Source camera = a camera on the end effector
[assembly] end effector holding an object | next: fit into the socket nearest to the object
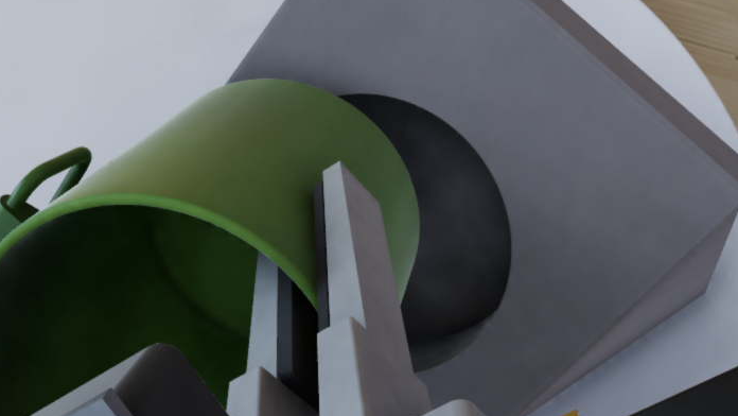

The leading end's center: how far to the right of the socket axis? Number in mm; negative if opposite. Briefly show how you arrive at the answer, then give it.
Leading end at (278, 217), socket at (367, 238)
Gap along the axis ≈ 9.3 mm
Pushed straight in, it lands at (293, 209)
Its miss has a component of 75.0 px to the left
Scale that way ≈ 3.39 px/mm
Offset = 75.0 / 3.39 = 22.1 mm
Final answer: -22.1
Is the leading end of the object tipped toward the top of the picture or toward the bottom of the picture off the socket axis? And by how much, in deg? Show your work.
Leading end at (278, 217)
50 mm back along its center line: (220, 298)
If it were straight, that would be at (179, 272)
The difference has a component of 22.9 px toward the bottom of the picture
At about 4.29 px/mm, that's 22.9 / 4.29 = 5.3 mm
Its tail end leans asin(5.3 / 50) = 6° that way, so its leading end points toward the top of the picture
Final answer: 6 degrees up
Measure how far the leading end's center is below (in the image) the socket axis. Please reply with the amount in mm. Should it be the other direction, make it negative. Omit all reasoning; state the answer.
-6.0
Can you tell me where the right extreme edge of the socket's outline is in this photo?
(511, 255)
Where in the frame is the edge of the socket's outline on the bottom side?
(367, 373)
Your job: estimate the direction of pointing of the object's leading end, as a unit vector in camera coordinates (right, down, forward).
[0.19, -0.34, 0.92]
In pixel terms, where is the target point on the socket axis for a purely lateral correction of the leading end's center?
(355, 248)
